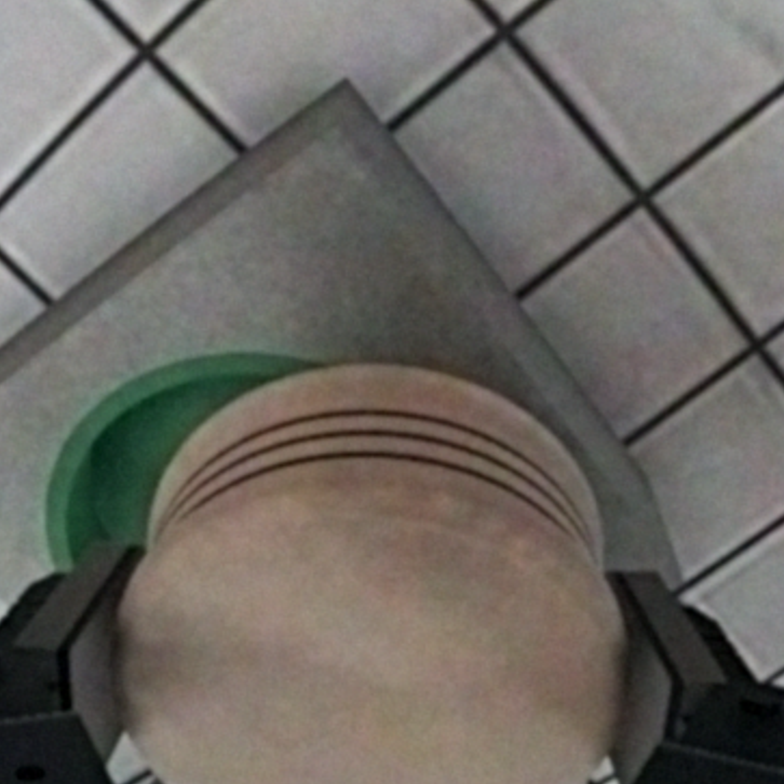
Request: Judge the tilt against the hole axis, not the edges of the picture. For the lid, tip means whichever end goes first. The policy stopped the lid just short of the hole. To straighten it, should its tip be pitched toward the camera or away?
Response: Its tip should be pitched away from the camera.

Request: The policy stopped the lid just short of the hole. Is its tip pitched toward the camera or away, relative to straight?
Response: Its tip is pitched toward the camera.

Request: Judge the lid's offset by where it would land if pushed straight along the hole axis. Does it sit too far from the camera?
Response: No.

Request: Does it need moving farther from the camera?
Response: Yes.

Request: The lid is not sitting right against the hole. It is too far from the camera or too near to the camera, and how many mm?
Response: Too near to the camera, by 17.2 mm.

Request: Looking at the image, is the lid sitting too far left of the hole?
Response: No
